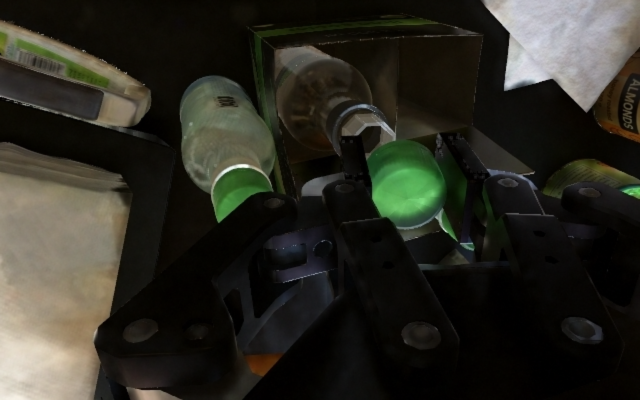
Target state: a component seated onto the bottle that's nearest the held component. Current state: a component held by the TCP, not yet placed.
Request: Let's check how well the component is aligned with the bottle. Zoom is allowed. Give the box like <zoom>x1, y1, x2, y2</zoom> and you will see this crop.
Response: <zoom>320, 80, 470, 230</zoom>
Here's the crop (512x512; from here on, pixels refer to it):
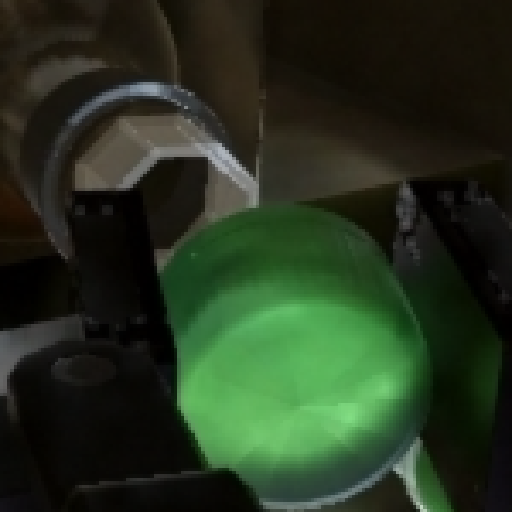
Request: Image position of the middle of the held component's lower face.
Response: (272, 318)
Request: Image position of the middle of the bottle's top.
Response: (182, 223)
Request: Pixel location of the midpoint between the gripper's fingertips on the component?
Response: (266, 275)
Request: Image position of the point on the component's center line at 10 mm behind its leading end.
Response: (288, 368)
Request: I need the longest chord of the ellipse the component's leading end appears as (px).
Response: 257
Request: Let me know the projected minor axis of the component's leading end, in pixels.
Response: 217
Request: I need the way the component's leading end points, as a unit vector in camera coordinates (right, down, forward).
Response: [-0.02, -0.53, 0.85]
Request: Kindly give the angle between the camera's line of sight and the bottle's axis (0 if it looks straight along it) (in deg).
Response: 28
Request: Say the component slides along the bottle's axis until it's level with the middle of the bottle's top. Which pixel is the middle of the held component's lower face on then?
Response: (156, 215)
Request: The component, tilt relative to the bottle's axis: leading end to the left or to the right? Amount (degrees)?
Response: 14° right
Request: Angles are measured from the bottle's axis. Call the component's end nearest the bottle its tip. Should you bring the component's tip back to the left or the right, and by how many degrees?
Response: The left, 14°
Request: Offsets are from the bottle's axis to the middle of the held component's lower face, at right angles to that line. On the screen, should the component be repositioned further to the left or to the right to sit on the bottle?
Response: It should be repositioned further to the right.
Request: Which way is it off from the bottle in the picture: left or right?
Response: Left
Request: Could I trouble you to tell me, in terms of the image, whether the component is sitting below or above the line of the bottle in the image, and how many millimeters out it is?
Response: Above, 1.4 mm
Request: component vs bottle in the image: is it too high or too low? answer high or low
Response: high
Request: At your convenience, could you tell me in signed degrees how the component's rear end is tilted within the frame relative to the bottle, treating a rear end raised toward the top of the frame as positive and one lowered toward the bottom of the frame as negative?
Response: -7°
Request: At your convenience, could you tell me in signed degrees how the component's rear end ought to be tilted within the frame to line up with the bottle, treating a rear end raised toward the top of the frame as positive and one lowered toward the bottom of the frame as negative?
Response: +7°
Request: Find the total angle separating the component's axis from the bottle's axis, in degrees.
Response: 16
